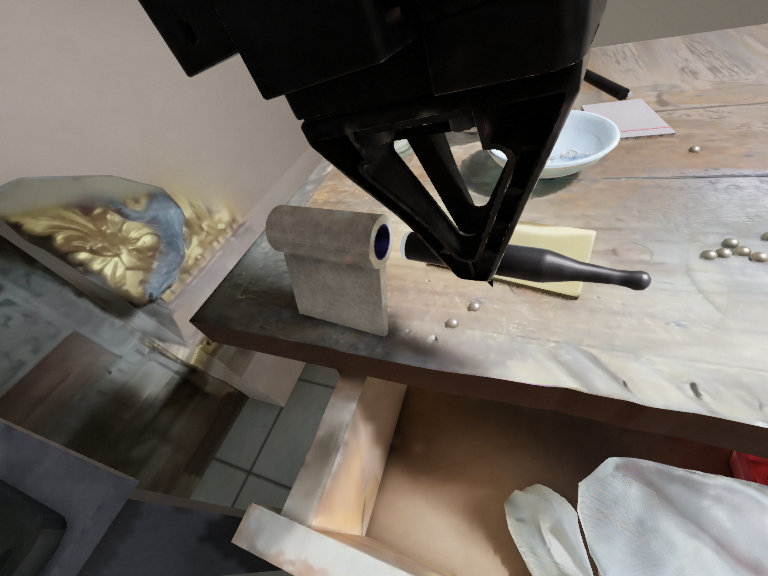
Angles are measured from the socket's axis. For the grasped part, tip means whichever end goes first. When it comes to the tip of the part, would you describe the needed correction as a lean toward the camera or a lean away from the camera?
Toward
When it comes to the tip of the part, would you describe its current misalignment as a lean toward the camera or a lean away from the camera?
Away
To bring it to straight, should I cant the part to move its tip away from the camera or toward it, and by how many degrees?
Tip toward the camera, 5°
